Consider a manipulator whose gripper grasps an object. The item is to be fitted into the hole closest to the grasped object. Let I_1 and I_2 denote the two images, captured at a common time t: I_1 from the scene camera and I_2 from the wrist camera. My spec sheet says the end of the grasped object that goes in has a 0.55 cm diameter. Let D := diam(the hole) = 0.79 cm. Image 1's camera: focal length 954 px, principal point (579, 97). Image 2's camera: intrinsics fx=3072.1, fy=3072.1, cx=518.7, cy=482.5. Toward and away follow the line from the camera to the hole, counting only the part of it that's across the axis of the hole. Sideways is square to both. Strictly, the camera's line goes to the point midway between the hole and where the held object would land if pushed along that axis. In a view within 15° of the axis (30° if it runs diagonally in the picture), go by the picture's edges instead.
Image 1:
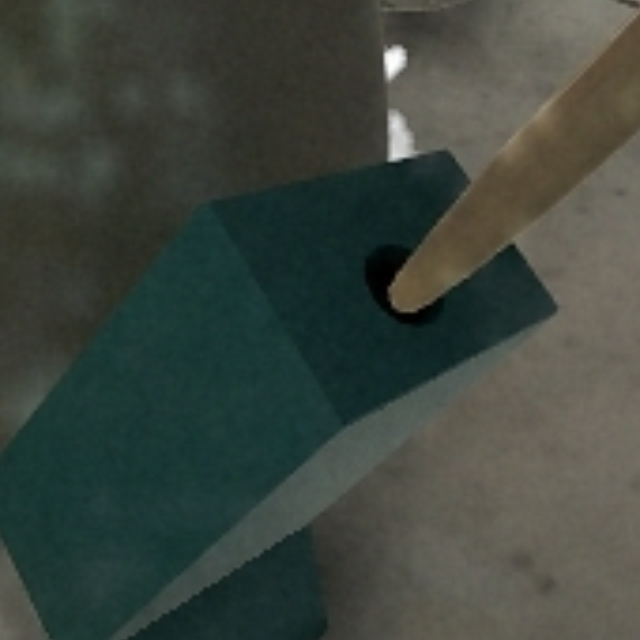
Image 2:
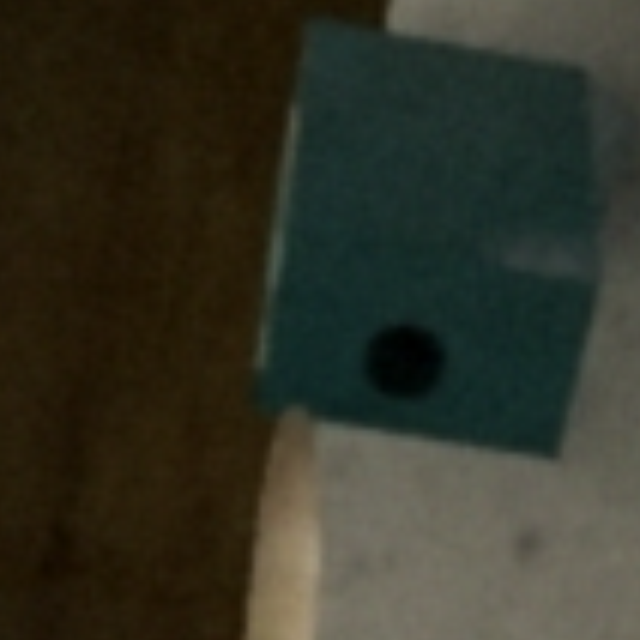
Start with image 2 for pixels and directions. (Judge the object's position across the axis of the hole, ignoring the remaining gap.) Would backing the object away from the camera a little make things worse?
Yes
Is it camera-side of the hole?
No.
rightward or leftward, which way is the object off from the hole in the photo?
leftward
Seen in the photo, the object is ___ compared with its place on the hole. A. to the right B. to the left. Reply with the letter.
B
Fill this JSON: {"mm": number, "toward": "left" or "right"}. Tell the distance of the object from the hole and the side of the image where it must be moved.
{"mm": 9.8, "toward": "right"}
